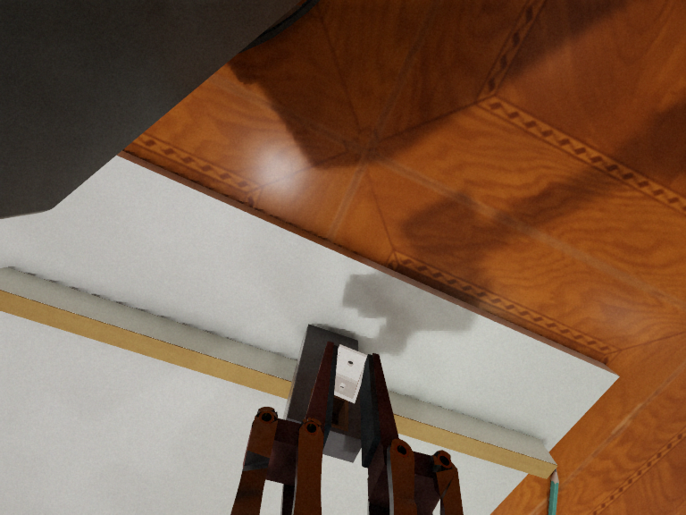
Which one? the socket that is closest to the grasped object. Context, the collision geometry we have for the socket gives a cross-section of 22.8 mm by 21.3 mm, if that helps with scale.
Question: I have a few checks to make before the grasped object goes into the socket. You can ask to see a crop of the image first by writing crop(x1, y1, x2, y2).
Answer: crop(290, 340, 400, 450)
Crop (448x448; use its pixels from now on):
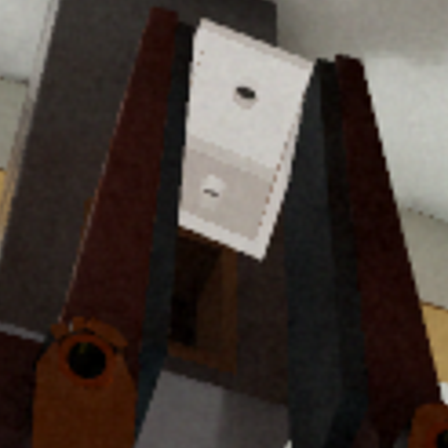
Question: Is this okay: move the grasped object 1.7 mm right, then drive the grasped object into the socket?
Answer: No. That move goes the wrong way. Swing the grasped object's rear end 5 degrees right, pivoting on its leading end. Twist it 14 degrees counterclockwise, as seen from its rear end. Shift the grasped object 1.7 mm left. Then slide it straight in.
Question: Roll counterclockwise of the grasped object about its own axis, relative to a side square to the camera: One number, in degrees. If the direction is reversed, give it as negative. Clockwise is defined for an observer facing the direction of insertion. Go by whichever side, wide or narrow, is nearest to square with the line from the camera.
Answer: -1
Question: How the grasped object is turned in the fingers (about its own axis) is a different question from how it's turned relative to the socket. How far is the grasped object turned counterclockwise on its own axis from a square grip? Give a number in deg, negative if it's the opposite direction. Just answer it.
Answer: -12
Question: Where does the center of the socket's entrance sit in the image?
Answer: (158,280)
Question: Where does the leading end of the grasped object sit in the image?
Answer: (212,189)
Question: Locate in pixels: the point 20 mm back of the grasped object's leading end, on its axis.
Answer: (247,87)
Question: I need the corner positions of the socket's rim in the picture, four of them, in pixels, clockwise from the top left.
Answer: (99,210), (223,249), (222,356), (84,314)
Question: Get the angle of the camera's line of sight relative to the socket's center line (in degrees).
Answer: 46 degrees
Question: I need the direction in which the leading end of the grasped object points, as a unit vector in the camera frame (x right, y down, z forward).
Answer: [-0.27, 0.92, 0.29]
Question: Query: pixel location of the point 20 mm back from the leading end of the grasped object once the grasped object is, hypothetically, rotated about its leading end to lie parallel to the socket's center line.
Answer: (258,92)
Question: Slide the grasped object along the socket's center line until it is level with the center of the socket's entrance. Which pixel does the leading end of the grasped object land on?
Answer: (167,285)
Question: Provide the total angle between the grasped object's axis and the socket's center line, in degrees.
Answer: 5 degrees
